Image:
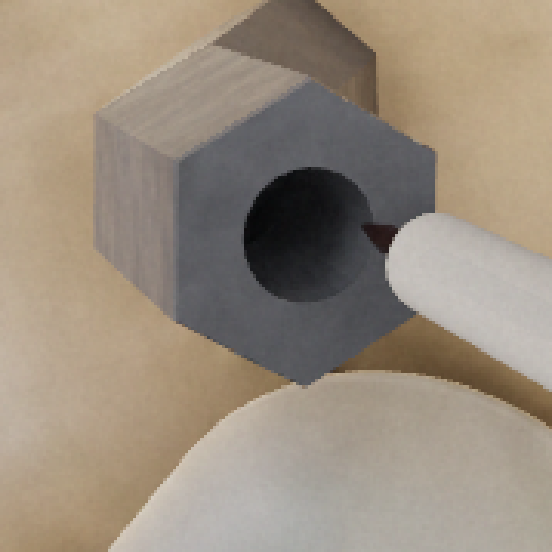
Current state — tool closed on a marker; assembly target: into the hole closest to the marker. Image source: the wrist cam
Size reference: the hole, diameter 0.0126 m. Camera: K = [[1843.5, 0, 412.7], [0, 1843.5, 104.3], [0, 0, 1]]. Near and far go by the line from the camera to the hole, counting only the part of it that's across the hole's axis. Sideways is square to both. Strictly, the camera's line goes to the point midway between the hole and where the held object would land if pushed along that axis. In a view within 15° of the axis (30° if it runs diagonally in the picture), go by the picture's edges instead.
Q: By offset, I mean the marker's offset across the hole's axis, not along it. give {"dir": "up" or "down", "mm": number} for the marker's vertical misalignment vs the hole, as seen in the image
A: {"dir": "up", "mm": 3.0}
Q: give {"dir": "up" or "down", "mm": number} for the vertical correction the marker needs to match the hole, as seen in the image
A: {"dir": "down", "mm": 3.0}
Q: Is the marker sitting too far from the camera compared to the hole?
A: Yes
